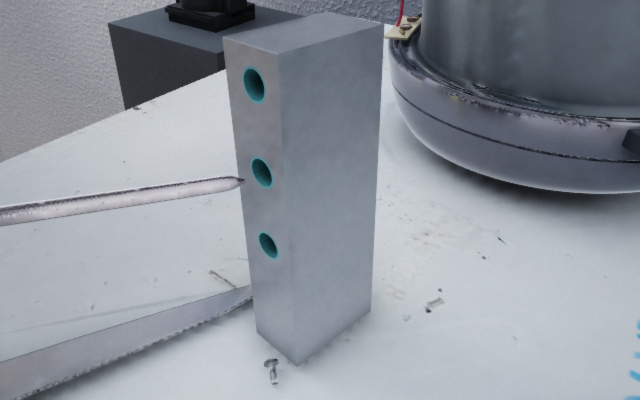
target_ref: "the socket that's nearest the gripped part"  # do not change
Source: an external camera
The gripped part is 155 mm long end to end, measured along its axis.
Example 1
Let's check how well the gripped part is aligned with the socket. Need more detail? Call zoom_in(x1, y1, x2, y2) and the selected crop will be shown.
zoom_in(130, 110, 310, 290)
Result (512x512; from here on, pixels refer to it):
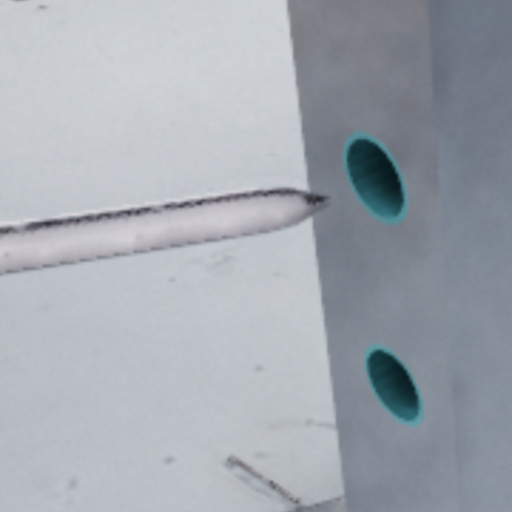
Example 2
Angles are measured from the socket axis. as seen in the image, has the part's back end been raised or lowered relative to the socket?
it's been raised.
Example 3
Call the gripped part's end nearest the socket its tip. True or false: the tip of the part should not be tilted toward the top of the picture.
False
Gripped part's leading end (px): [327, 201]
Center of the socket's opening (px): [374, 179]
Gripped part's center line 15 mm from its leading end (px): [179, 221]
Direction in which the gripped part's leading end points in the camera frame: [0.79, -0.14, 0.60]
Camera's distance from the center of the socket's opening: 14.6 cm
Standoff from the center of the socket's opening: 7.1 mm
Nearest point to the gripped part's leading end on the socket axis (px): [316, 205]
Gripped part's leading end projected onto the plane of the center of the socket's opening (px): [386, 175]
